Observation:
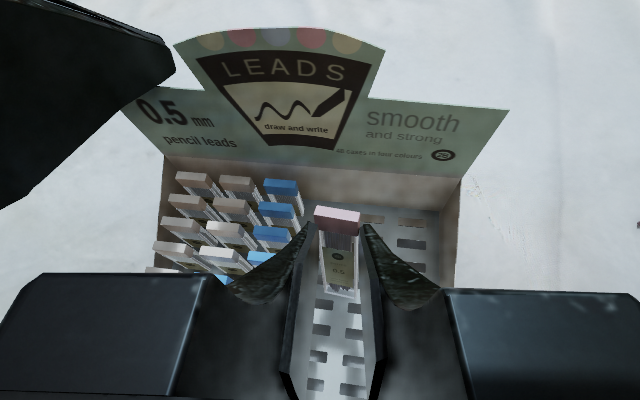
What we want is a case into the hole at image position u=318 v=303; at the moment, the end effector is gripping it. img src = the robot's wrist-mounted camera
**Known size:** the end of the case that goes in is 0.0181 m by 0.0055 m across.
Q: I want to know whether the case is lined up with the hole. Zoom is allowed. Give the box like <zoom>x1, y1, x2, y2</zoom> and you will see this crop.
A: <zoom>270, 220, 410, 360</zoom>
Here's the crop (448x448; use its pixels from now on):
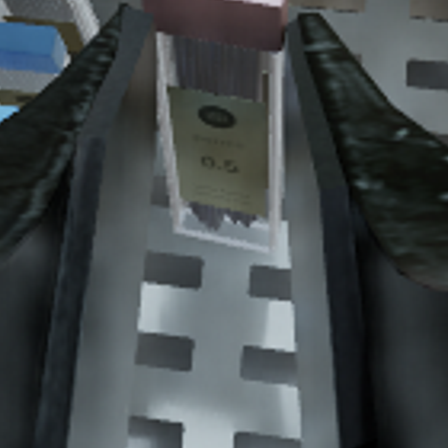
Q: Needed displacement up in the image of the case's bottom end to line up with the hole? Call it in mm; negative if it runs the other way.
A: -4.3
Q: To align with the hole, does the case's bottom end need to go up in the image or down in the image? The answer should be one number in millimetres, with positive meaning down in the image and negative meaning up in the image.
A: 4.3
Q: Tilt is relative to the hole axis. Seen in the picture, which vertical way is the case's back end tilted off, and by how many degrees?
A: Up, 15°
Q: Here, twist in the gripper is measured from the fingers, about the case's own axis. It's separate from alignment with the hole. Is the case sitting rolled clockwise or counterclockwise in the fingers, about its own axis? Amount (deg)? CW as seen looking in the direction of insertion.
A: clockwise, 12°
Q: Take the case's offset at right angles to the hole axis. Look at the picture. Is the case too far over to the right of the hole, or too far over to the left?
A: right
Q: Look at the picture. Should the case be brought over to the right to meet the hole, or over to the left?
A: left
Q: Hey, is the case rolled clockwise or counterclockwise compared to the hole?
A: clockwise
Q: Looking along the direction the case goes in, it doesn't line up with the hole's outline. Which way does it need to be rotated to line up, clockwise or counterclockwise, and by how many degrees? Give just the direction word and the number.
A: counterclockwise 6
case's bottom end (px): (227, 231)
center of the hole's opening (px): (154, 267)
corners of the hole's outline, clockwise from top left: (109, 245), (204, 257), (200, 290), (104, 278)
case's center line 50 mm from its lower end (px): (219, 78)
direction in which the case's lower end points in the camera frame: [0.07, 0.63, 0.78]
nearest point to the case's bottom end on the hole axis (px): (148, 257)
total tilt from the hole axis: 15°
